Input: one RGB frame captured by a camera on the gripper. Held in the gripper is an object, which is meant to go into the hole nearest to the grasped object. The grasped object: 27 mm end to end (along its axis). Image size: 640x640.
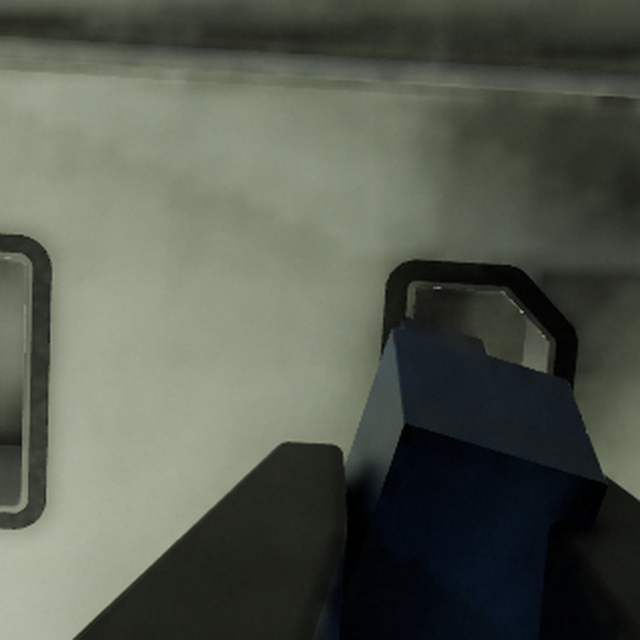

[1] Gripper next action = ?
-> Move the object 4.1 mm to the right. Then slide it straight in.
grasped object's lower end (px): (420, 436)
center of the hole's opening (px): (472, 411)
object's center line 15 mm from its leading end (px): (434, 527)
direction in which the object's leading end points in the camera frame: [0.00, -0.23, 0.97]
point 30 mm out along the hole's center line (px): (518, 617)
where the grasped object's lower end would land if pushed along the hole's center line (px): (418, 423)
